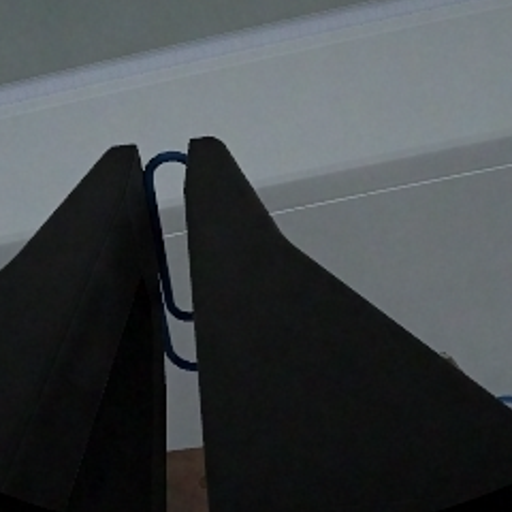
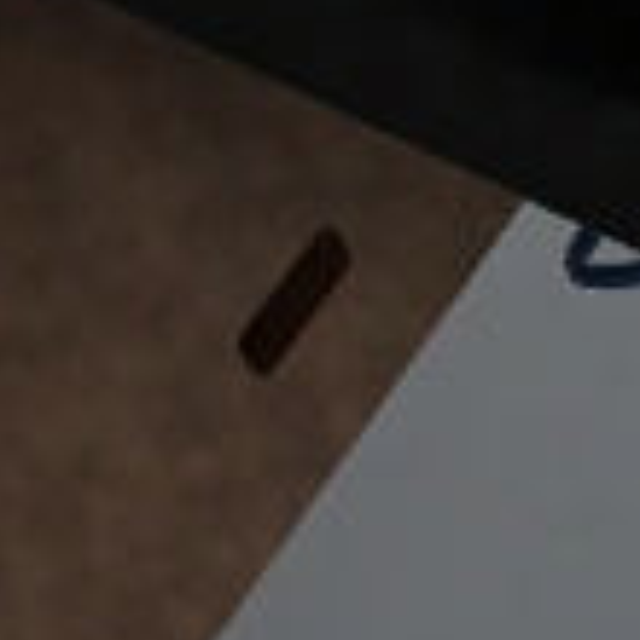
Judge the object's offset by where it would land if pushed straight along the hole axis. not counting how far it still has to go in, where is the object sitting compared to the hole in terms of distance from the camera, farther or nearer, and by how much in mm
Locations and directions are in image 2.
farther, 0.6 mm
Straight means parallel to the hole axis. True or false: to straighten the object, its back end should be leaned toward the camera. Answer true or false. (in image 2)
false
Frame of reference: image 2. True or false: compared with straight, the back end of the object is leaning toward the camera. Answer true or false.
true
